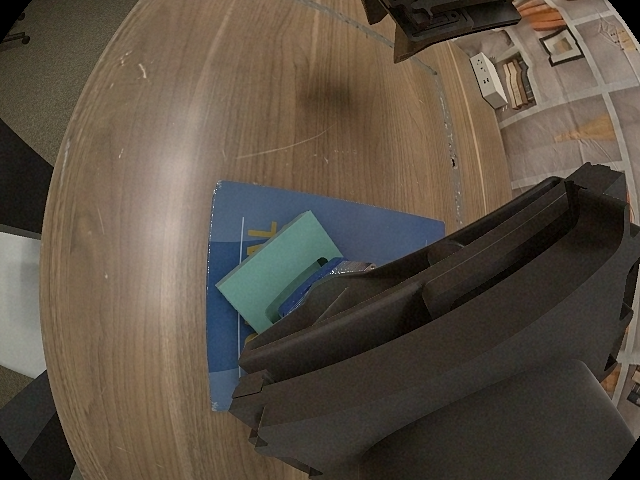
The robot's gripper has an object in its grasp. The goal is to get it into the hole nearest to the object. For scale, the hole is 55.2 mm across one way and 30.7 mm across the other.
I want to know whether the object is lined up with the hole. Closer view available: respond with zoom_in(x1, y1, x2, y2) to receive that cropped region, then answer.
zoom_in(230, 210, 410, 390)
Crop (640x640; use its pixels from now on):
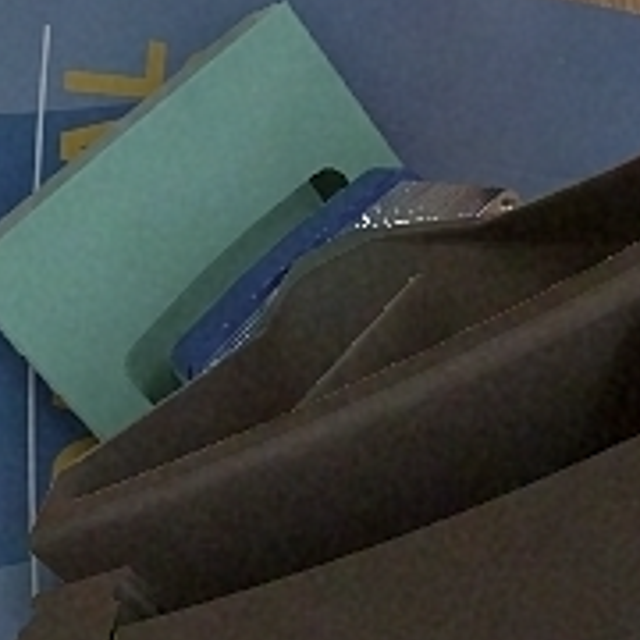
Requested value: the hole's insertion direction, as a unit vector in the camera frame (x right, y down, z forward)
[-0.48, 0.09, 0.88]
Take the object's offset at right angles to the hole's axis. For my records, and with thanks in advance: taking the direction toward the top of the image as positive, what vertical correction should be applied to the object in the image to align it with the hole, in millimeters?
-3.1 mm
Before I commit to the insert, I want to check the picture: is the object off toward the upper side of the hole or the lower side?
It's off toward the upper side in the picture.
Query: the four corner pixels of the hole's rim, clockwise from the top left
(109,357), (328,152), (416,272), (220,477)
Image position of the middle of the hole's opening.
(274,313)
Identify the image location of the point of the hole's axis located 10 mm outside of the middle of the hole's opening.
(299,320)
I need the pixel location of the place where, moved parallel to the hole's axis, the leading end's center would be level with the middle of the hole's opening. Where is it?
(287,299)
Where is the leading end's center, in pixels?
(310,304)
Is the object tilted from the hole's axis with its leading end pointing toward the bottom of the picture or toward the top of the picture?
Up
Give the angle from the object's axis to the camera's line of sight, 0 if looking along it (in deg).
28.5
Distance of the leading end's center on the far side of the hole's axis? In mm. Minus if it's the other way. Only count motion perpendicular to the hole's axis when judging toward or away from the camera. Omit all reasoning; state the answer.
1.9
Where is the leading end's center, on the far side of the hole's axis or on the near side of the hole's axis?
Far side
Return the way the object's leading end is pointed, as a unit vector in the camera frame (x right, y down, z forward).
[-0.45, 0.02, 0.89]
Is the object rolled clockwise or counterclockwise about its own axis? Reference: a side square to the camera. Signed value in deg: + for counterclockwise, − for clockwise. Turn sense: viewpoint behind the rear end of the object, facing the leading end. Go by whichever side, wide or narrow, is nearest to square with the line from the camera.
-28.9
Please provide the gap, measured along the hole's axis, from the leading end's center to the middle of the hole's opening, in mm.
8.9
